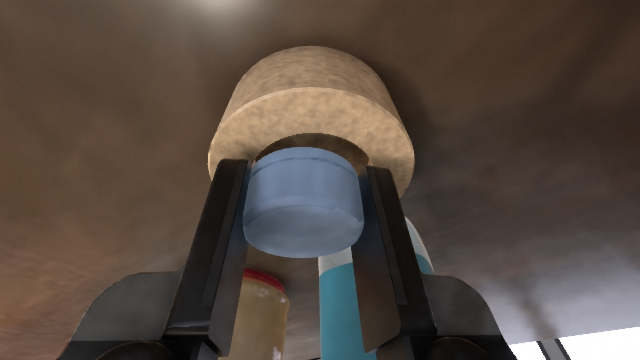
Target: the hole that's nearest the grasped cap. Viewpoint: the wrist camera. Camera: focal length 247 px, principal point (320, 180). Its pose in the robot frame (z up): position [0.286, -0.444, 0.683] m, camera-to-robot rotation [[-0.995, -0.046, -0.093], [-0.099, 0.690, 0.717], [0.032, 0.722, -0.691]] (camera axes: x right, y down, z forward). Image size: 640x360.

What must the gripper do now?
Swing the grasped cap's rear end 5° toward the viewer, pivoting on its leading end. Shift the grasped cap 2.6 mm to the right. Then slide it straight in.
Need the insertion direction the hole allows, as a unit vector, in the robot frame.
[0.00, 0.00, -1.00]
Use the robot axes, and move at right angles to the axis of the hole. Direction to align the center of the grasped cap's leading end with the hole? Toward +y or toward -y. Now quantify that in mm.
1.5 mm +y
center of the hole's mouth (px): (312, 183)
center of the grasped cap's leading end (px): (303, 185)
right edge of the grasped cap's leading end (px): (357, 185)
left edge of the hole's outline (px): (250, 183)
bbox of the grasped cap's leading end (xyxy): [247, 145, 357, 213]
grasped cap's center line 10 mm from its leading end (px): (303, 215)
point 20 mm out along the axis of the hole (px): (313, 244)
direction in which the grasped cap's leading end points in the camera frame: [-0.04, -0.78, 0.63]
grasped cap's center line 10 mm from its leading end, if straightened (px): (303, 214)
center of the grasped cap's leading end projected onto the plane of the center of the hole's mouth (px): (303, 179)
